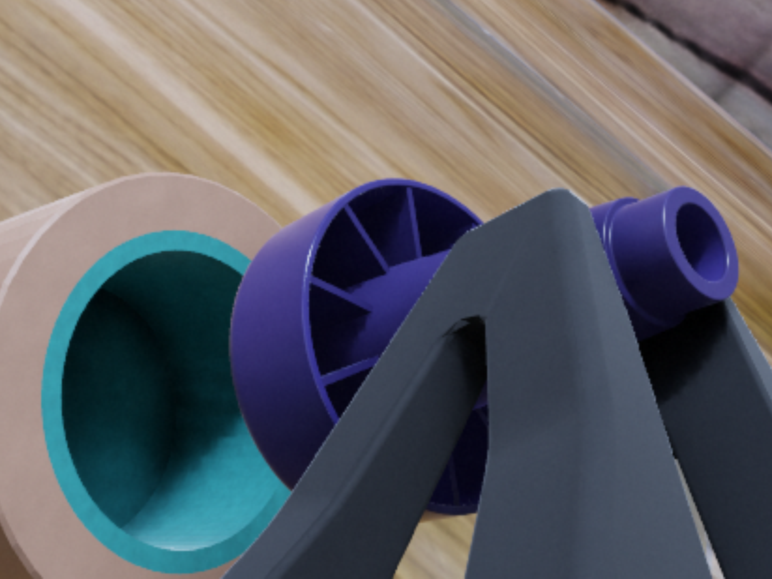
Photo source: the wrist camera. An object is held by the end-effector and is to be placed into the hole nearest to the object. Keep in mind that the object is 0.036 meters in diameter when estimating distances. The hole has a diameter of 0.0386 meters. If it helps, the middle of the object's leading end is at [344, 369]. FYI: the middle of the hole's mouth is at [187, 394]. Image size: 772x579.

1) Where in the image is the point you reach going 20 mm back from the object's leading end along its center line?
[465, 326]

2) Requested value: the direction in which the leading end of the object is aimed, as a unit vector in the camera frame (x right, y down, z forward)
[-0.62, 0.41, 0.67]

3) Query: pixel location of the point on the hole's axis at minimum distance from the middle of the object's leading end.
[348, 372]

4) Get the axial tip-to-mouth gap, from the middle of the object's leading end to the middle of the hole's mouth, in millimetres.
31.6

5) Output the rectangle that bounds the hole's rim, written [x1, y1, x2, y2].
[61, 250, 296, 549]

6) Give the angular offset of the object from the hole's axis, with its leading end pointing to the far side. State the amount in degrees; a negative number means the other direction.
+1

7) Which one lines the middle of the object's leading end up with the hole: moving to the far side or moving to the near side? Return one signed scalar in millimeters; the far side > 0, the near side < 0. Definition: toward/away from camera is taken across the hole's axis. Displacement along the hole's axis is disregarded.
+0.6

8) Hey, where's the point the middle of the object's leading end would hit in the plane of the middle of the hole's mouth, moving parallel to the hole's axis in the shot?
[184, 391]

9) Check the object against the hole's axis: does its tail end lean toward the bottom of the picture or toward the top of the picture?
up

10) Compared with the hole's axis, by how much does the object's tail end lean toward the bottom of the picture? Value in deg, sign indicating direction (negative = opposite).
-7

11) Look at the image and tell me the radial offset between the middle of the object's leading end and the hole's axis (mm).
0.7
